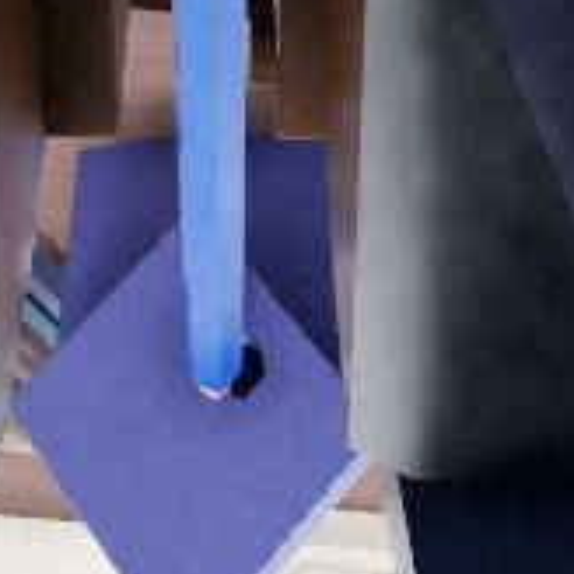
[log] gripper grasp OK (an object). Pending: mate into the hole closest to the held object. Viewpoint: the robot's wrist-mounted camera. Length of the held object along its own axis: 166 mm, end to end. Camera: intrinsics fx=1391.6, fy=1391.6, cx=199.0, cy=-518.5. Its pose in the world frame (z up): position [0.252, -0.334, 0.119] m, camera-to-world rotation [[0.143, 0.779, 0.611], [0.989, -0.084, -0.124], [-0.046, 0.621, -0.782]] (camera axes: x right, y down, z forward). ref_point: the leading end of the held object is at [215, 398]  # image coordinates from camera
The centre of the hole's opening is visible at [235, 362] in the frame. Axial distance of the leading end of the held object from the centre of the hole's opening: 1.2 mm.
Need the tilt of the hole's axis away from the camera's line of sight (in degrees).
9°
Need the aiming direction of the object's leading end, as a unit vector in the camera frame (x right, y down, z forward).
[0.01, 0.80, 0.60]
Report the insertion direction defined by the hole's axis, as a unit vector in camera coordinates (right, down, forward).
[0.15, 0.61, 0.78]
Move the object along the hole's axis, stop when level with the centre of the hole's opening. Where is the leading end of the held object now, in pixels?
[216, 399]
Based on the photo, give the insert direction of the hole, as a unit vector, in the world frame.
[0.97, 0.00, -0.24]
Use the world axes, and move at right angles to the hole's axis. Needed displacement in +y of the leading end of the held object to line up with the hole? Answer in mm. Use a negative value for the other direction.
3
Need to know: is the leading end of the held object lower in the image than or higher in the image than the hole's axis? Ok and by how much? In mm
lower, 4 mm
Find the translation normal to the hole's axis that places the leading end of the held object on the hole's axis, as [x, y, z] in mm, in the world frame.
[-1.0, 2.7, -4.1]
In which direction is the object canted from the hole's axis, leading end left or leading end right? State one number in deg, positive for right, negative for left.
-8
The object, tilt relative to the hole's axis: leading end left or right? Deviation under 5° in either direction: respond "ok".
left
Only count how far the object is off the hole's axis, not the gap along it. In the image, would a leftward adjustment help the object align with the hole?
No
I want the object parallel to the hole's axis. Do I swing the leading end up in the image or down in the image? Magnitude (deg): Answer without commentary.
up, 15°
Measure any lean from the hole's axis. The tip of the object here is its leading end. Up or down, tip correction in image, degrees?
Up 15°
